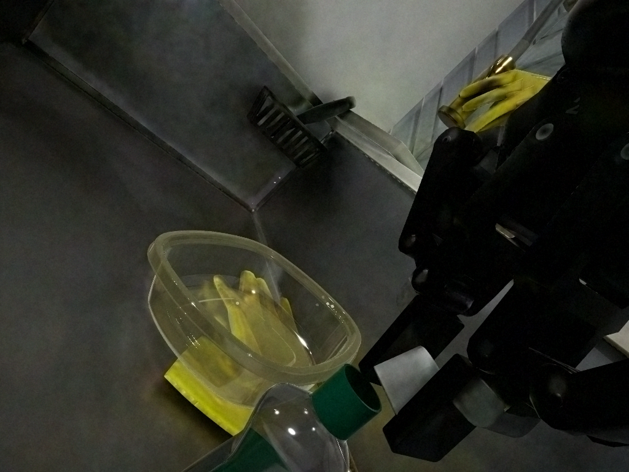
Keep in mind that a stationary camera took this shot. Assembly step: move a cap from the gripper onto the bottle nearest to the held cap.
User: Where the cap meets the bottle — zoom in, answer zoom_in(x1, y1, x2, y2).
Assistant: zoom_in(310, 292, 490, 472)
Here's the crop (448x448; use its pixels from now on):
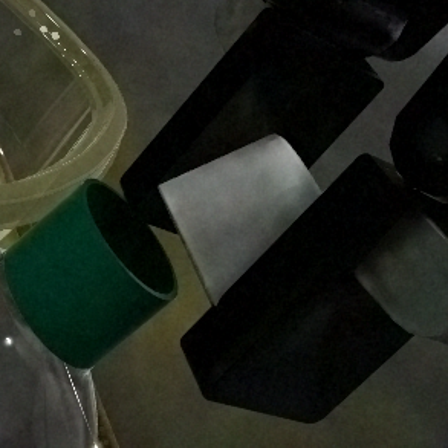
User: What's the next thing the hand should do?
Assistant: Tilt the cap's back end 14° up in the image and 18° towards the camera, pivoting on its leading end. Move the cap 8.5 mm up in the image and 4.5 mm away from the camera. Then slide it straight on.
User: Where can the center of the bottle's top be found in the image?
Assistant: (130, 236)
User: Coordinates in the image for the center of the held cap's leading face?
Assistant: (194, 267)
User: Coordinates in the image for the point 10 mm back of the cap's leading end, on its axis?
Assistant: (260, 236)
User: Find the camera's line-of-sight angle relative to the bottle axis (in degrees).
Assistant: 70°
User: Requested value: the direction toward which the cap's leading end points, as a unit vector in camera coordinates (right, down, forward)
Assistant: [-0.91, 0.41, -0.02]
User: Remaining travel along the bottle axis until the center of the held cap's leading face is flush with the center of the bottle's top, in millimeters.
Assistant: 6.5 mm
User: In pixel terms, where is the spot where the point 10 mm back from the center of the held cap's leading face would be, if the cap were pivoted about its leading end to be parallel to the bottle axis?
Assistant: (249, 221)
